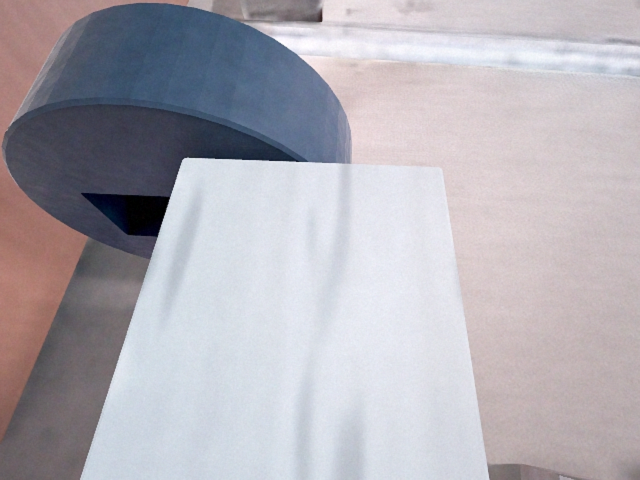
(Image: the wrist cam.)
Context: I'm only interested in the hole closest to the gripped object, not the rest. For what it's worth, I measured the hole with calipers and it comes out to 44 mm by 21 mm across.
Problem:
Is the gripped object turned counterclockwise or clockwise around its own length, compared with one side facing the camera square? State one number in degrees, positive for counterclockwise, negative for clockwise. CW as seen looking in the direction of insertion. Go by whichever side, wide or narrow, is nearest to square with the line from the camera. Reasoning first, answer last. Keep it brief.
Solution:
Across its leading end, its midline runs from (199, 193) to (427, 202)
Square to the camera, that would run from (197, 188) to (425, 206)
So it's rolled about 4° counterclockwise
So: 4
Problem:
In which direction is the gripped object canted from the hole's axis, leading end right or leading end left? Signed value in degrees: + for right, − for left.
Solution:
1
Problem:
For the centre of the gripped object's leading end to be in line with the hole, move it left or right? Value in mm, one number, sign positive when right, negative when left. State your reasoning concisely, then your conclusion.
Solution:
Leading end at (312, 197), hole at (194, 220)
Gap along the axis ≈ 3.5 mm
Pushed straight in, it lands at (313, 182)
Its miss has a component of 109.6 px right
Scale that way ≈ 4.72 px/mm
Offset = 109.6 / 4.72 = 23.2 mm
So: -23.2
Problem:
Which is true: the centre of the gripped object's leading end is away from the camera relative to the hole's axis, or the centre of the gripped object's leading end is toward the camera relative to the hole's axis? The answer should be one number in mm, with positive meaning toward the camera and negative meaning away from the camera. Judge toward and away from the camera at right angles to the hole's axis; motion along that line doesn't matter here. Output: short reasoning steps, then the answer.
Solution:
Leading end at (312, 197), hole at (194, 220)
Gap along the axis ≈ 3.5 mm
Pushed straight in, it lands at (313, 182)
Its miss has a component of 58.9 px toward the camera
Scale that way ≈ 2.28 px/mm
Offset = 58.9 / 2.28 = 25.8 mm
So: 25.8
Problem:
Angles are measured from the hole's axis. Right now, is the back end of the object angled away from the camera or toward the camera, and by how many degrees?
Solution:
Toward the camera, 5 degrees
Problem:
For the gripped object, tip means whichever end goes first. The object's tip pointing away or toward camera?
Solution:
away
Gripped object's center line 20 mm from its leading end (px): (304, 297)
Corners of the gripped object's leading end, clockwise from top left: (182, 156), (443, 165), (415, 230), (213, 221)
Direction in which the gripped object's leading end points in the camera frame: [0.05, -0.86, 0.50]
